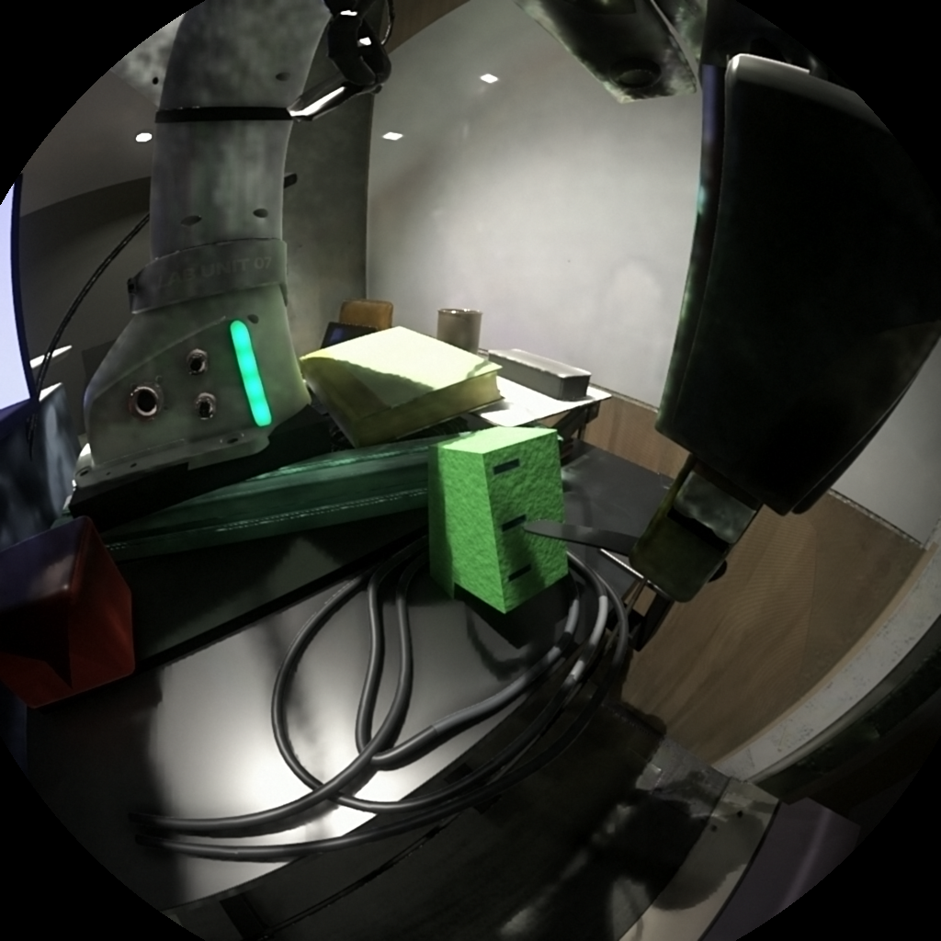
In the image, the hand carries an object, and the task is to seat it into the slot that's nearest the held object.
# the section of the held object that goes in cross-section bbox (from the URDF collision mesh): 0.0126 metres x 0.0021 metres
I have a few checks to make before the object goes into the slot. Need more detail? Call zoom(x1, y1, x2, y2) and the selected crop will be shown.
zoom(470, 460, 620, 610)
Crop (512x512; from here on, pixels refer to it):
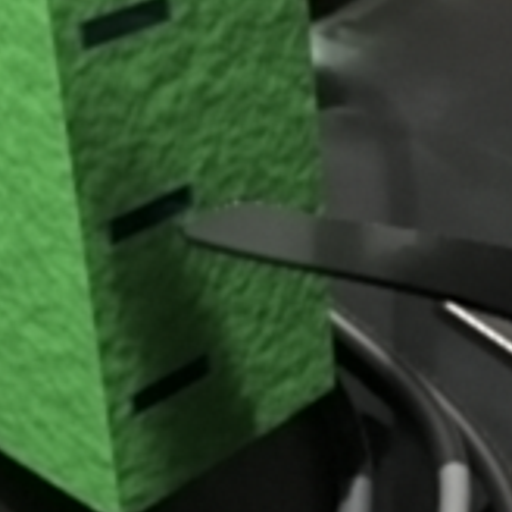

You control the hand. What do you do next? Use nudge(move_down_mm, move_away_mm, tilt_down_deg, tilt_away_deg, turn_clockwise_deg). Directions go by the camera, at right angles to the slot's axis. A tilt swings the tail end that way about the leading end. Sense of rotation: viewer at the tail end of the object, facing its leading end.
nudge(1.9, 3.8, 2, 2, -2)
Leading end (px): (208, 217)
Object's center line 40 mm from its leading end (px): (473, 288)
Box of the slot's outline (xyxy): [109, 184, 190, 244]
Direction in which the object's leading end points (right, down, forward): [-0.56, -0.08, 0.83]
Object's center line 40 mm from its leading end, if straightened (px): (476, 303)
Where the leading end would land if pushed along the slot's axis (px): (136, 193)
